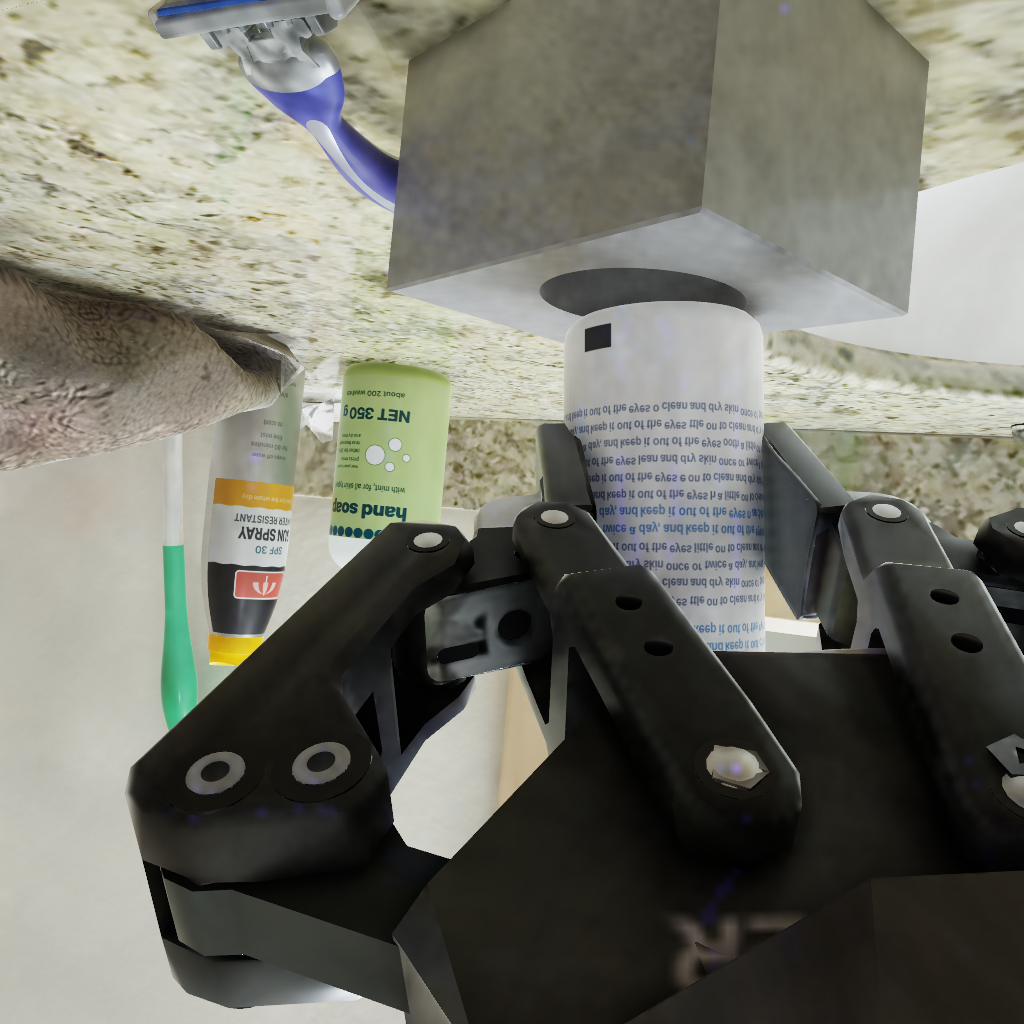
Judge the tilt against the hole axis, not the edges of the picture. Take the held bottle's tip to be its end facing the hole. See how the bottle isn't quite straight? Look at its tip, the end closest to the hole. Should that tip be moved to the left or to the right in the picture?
Right
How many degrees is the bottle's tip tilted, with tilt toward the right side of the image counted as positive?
-5.2°
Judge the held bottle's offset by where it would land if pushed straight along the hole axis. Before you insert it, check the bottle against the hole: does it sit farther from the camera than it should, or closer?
Farther
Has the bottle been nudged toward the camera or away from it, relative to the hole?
Away from it
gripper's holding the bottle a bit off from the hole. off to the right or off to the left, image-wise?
to the right
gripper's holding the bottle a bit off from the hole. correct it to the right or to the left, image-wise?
to the left
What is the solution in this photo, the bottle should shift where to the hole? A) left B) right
A
